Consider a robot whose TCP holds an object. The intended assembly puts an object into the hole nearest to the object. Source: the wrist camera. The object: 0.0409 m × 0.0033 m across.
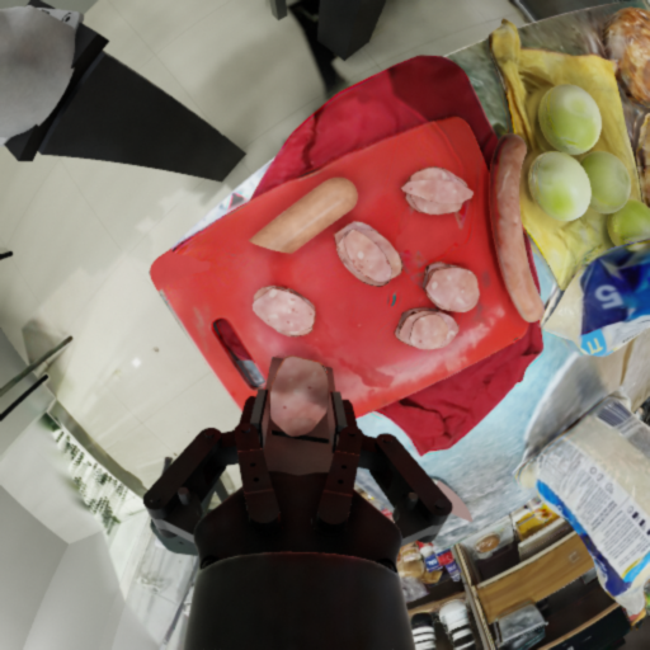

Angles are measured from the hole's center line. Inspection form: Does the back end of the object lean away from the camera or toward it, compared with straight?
The back end leans 3° toward the camera.

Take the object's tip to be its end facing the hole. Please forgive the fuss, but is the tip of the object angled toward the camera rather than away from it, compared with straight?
No

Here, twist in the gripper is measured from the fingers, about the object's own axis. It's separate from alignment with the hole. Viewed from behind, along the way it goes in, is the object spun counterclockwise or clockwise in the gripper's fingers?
counterclockwise

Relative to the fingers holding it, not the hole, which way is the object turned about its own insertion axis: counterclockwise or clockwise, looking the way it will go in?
Counterclockwise

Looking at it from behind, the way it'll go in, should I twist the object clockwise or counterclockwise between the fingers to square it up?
clockwise

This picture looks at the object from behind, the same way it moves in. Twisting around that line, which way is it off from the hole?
Counterclockwise.

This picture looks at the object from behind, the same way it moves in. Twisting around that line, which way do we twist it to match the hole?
Clockwise.

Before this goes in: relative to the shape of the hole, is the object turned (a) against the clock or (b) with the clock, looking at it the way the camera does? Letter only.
a

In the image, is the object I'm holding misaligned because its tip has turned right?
Yes
